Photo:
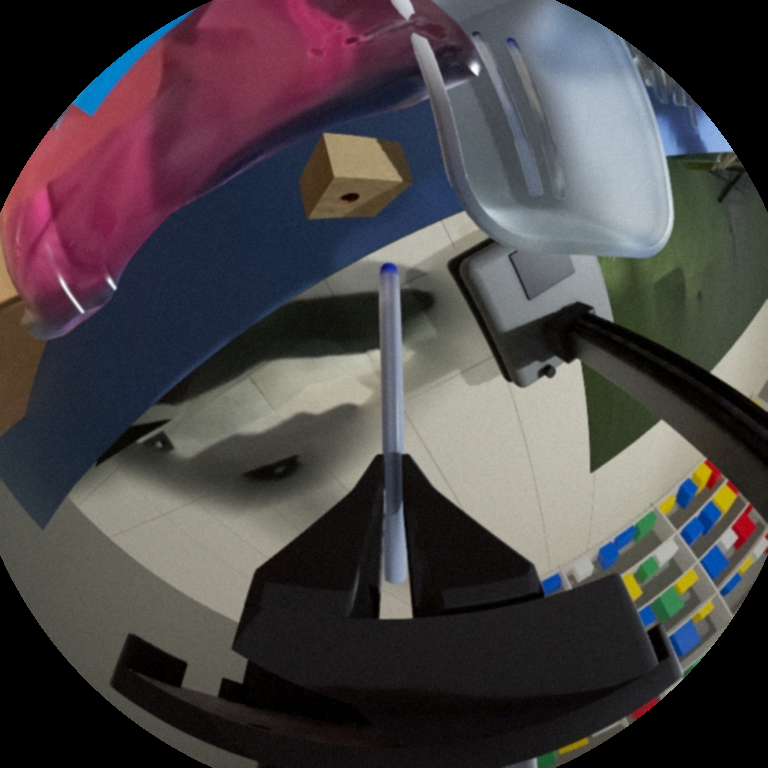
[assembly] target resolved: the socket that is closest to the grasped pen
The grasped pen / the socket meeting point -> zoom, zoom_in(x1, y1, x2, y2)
zoom_in(250, 160, 460, 370)
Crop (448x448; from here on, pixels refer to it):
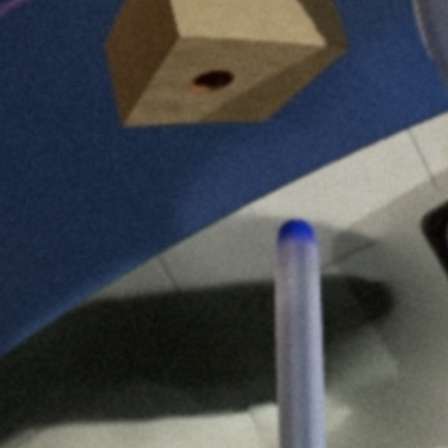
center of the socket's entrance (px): (211, 81)
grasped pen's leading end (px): (295, 225)
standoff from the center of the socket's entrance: 35.3 mm
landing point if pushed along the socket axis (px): (257, 83)
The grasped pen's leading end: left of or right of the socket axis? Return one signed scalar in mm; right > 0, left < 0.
9.5
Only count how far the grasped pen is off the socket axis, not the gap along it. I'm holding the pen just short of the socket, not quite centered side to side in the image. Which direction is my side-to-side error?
Rightward.
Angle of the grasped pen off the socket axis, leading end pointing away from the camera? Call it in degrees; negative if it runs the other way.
14
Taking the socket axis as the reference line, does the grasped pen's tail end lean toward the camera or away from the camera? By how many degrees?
toward, 14°
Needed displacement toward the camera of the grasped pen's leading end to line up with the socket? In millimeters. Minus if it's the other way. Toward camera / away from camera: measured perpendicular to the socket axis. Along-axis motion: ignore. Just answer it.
6.4
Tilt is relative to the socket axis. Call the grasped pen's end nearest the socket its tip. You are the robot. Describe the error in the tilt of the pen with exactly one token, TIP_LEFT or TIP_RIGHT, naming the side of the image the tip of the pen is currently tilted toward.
TIP_RIGHT
